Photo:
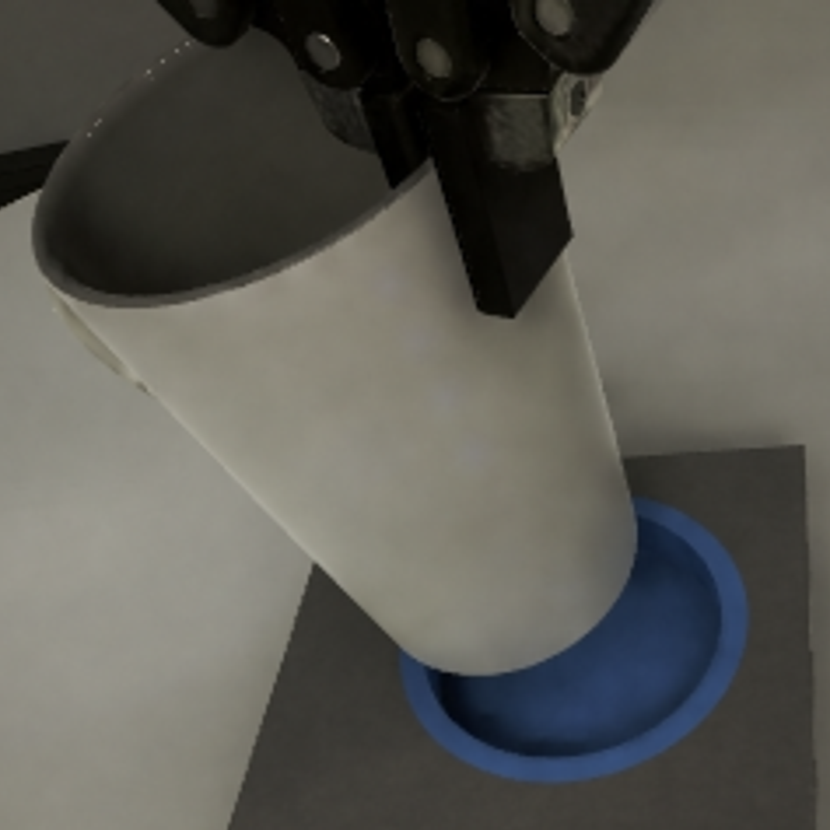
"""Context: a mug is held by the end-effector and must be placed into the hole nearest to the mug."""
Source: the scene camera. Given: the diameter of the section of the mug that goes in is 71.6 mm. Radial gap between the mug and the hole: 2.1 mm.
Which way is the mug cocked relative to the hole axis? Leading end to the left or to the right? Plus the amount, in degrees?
5° right

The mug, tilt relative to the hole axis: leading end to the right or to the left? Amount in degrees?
5° right

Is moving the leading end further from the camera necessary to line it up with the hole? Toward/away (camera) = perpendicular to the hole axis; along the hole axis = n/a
No

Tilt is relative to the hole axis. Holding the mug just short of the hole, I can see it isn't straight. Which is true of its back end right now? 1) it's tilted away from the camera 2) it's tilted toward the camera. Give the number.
2

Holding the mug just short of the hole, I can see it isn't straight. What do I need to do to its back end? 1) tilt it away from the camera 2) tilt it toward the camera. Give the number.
1

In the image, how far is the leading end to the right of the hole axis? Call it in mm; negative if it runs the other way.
-9.4

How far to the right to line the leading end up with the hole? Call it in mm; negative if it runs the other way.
9.4

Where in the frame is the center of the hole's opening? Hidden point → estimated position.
(567, 623)

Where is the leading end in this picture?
(502, 554)

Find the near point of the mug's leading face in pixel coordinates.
(541, 663)

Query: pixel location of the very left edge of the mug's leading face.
(377, 608)

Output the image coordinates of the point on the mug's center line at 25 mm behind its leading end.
(469, 495)

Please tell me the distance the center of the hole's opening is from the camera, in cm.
27.1 cm

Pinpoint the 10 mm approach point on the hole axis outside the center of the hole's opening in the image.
(559, 599)

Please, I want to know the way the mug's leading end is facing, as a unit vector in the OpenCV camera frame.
[0.33, 0.55, 0.77]

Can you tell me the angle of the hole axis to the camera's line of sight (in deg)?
38

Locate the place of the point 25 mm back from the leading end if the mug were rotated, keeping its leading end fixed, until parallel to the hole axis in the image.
(476, 487)

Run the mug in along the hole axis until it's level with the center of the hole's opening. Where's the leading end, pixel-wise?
(514, 585)
